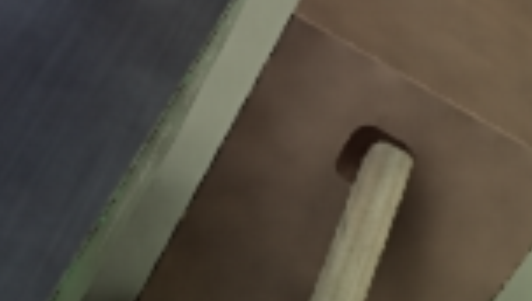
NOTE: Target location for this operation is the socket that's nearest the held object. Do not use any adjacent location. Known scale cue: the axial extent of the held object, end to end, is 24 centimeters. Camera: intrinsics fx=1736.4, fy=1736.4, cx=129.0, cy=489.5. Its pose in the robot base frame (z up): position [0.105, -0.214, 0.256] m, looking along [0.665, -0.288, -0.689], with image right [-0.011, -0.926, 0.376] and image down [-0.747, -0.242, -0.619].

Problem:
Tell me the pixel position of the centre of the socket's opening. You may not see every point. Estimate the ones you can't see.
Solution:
(374, 162)
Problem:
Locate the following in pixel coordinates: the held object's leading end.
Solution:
(388, 160)
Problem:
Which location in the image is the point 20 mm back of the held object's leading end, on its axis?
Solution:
(359, 239)
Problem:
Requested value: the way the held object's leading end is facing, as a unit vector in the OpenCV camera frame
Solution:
[0.32, -0.76, 0.56]
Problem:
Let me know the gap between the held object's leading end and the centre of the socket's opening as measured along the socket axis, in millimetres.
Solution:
4
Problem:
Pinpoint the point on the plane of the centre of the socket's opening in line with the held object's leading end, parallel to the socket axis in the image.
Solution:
(392, 149)
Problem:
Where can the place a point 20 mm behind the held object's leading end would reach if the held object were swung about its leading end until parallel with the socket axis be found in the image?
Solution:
(363, 218)
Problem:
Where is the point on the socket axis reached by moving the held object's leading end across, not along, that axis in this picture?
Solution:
(370, 173)
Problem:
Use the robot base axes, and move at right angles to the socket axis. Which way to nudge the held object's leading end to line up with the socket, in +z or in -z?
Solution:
-z
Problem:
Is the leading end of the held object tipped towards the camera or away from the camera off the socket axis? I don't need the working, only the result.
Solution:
towards
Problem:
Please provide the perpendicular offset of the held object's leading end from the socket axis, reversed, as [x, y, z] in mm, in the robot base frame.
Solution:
[0.5, 1.4, -3.9]
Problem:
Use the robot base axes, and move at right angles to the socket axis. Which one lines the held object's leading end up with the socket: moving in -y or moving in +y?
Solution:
+y
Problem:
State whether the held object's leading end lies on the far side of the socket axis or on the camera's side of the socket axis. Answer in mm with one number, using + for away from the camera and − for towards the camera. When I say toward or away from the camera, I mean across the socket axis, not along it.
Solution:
-4
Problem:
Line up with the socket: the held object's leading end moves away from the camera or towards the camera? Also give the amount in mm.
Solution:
4 mm away
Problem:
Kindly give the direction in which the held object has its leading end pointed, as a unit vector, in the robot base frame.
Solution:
[0.94, -0.28, 0.21]
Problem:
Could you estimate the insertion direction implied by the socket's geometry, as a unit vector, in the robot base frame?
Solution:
[0.94, -0.35, 0.00]
